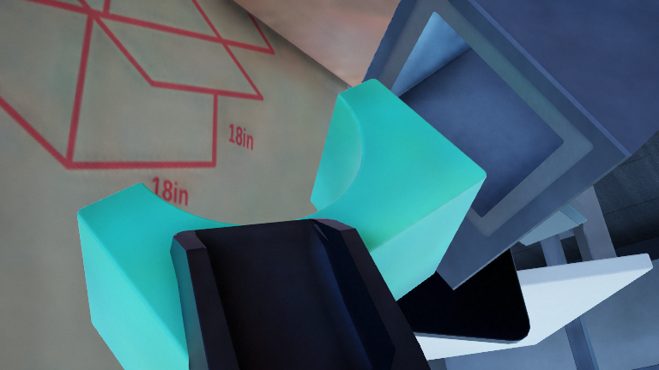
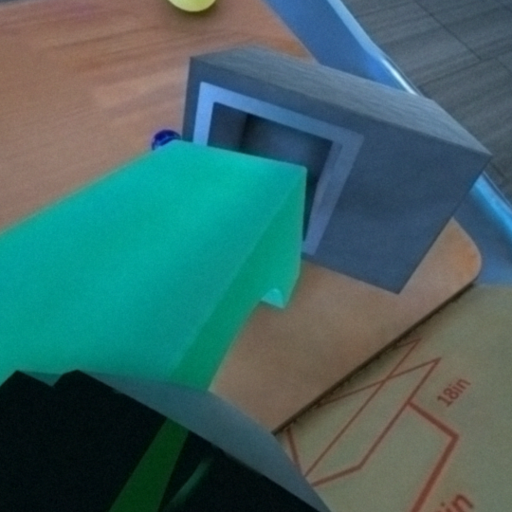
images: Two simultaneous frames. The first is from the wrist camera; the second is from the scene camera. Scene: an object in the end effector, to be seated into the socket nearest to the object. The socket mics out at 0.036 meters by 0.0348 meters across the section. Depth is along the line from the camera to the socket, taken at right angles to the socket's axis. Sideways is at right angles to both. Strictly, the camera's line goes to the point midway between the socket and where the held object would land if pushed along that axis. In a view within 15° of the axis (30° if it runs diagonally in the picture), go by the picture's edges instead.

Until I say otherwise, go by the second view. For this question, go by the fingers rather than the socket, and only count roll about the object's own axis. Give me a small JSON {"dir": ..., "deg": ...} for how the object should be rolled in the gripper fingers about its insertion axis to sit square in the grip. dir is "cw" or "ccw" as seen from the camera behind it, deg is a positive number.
{"dir": "cw", "deg": 8}
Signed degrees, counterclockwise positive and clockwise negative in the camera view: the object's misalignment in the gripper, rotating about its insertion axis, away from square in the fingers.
8°
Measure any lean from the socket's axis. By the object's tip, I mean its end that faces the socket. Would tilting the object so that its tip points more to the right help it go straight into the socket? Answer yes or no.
no
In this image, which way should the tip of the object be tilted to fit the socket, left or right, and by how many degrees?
Left, 7 degrees
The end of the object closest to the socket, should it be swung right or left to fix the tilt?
It should be swung left.
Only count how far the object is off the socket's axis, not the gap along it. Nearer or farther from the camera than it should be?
nearer
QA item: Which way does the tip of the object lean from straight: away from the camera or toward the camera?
The tip leans 6° toward the camera.
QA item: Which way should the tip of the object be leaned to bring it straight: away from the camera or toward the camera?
The tip should be leaned 6° away from the camera.
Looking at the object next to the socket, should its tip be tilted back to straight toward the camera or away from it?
Its tip should be tilted back away from the camera.
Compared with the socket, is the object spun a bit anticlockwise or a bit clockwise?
anticlockwise
